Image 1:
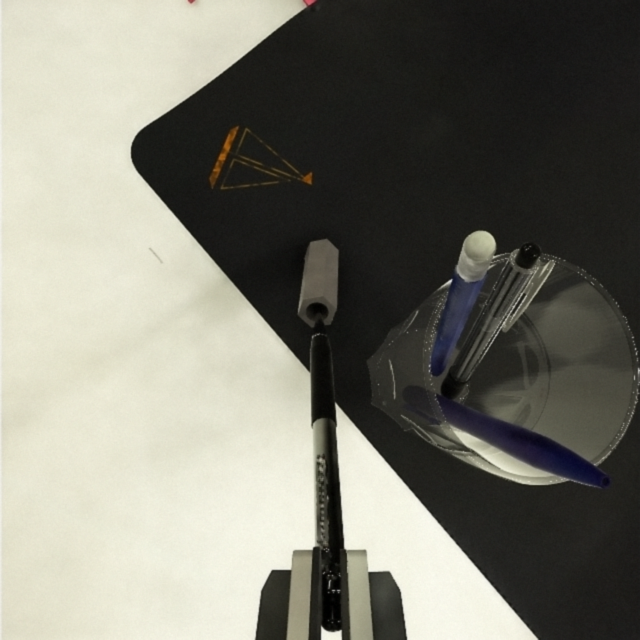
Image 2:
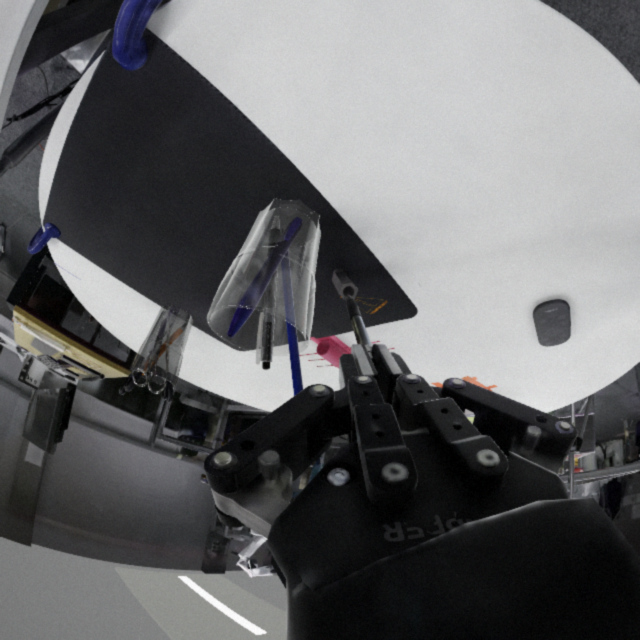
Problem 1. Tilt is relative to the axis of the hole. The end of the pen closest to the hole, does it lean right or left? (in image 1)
It leans left.
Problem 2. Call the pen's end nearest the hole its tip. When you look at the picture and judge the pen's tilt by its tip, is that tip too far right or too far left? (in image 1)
The tip is too far left.
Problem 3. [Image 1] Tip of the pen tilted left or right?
Left
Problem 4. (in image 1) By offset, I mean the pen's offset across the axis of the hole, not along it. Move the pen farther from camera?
Yes
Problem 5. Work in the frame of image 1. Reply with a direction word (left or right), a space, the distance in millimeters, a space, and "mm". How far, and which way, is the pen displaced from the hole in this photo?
right 0.9 mm
